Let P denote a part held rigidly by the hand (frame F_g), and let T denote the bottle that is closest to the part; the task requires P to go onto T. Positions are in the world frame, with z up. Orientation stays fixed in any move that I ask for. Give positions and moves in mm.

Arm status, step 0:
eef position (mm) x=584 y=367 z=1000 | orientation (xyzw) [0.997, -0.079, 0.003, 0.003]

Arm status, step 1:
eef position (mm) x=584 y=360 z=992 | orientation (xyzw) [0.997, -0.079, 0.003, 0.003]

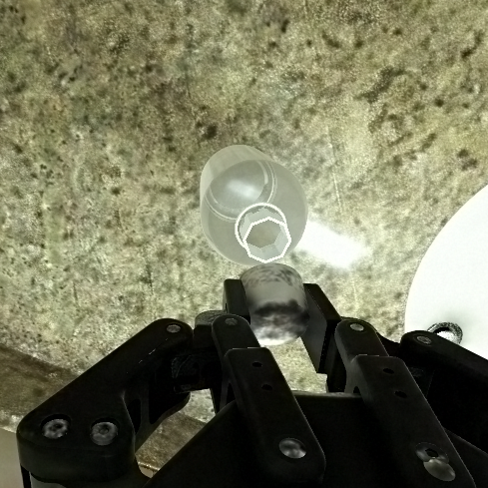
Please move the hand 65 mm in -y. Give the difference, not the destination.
x=0 y=-65 z=0
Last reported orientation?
[0.997, -0.079, 0.003, 0.003]
